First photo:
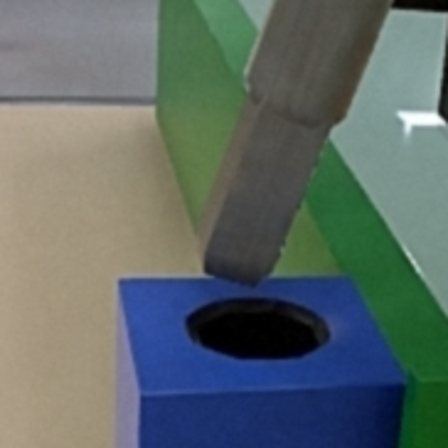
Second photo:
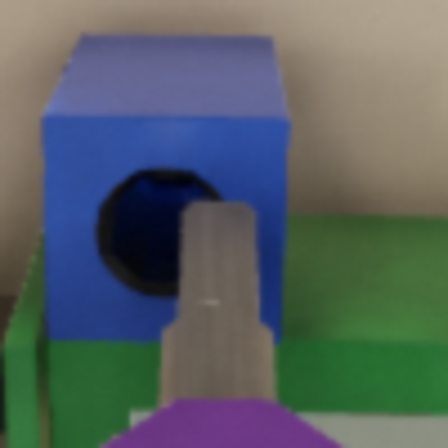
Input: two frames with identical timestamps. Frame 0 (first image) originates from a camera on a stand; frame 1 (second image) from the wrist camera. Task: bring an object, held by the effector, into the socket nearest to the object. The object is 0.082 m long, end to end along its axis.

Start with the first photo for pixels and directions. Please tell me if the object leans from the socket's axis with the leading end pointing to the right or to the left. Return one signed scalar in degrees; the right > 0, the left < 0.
-17
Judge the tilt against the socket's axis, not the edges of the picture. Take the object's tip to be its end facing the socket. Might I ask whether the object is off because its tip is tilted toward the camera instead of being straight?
Yes
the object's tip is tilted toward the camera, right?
yes
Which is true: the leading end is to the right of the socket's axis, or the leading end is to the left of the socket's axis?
left
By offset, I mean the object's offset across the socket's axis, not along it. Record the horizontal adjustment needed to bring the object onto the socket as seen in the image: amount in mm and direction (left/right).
4.0 mm right
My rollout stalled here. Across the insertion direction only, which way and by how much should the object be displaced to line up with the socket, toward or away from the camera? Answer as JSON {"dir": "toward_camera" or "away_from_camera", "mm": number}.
{"dir": "toward_camera", "mm": 5.6}
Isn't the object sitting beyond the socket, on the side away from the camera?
Yes
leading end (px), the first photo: (225, 271)
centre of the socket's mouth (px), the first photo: (258, 327)
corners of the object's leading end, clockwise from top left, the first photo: (192, 250), (250, 266), (260, 291), (200, 275)
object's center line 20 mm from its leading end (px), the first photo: (288, 112)
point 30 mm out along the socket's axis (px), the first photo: (275, 67)
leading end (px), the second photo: (218, 222)
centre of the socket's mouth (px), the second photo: (164, 233)
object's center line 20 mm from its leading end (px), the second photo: (217, 336)
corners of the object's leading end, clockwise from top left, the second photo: (187, 196), (251, 197), (248, 248), (187, 246)
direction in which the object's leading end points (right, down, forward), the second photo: [-0.03, -0.67, 0.74]
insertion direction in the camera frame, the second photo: [-0.05, -0.43, 0.90]
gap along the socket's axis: 0.0042 m
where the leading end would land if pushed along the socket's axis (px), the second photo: (218, 210)
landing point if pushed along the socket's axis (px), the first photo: (224, 304)
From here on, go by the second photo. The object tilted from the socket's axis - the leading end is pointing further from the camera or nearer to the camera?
nearer
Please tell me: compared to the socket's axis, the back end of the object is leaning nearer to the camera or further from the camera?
further
